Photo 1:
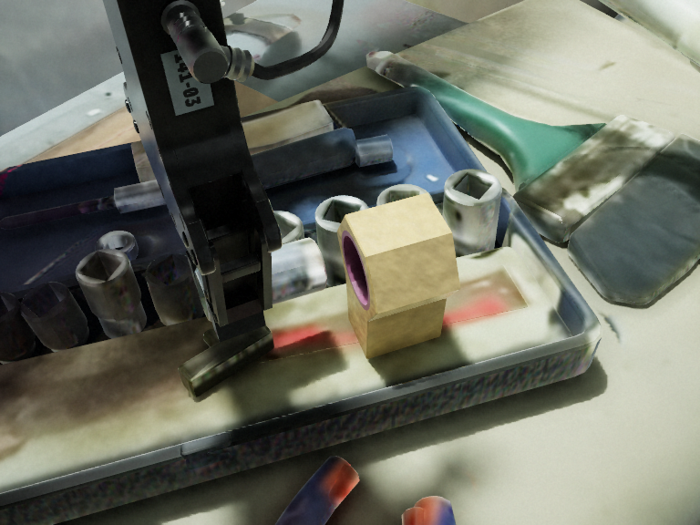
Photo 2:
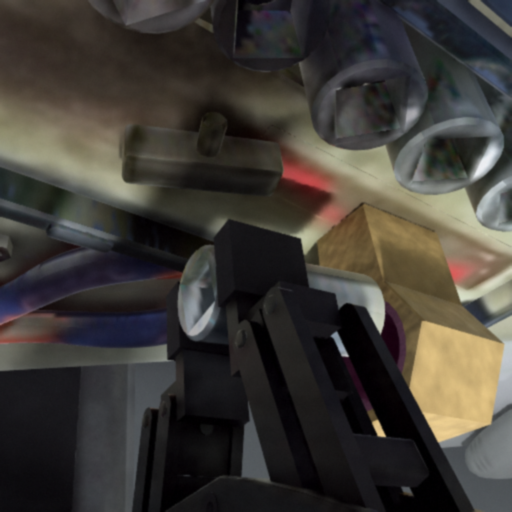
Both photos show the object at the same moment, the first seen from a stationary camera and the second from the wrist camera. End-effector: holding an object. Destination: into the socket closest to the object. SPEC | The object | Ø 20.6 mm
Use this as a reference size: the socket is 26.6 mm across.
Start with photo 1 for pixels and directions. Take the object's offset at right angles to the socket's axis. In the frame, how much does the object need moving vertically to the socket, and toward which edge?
6.5 mm, toward the bottom edge
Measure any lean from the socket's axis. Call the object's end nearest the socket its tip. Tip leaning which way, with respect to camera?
Away from the camera.
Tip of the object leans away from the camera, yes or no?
Yes
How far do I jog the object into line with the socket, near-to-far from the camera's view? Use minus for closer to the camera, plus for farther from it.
-10.0 mm
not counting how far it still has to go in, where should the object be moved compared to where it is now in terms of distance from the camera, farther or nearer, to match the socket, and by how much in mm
nearer, 10.0 mm
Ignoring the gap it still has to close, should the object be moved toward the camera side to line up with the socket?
Yes
